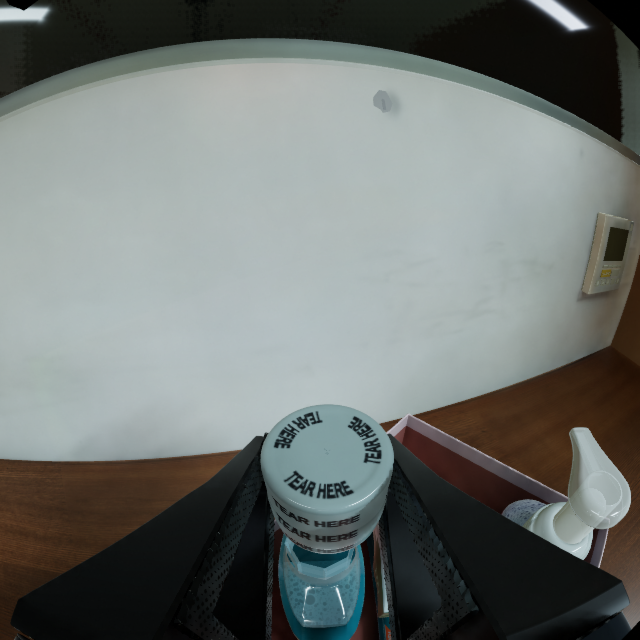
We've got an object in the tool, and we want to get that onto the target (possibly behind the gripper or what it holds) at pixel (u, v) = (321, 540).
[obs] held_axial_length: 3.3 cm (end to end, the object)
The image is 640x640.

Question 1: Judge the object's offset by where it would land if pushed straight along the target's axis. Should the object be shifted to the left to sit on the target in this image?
Yes

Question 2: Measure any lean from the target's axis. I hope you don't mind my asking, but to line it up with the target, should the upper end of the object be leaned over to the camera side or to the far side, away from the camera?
Far side
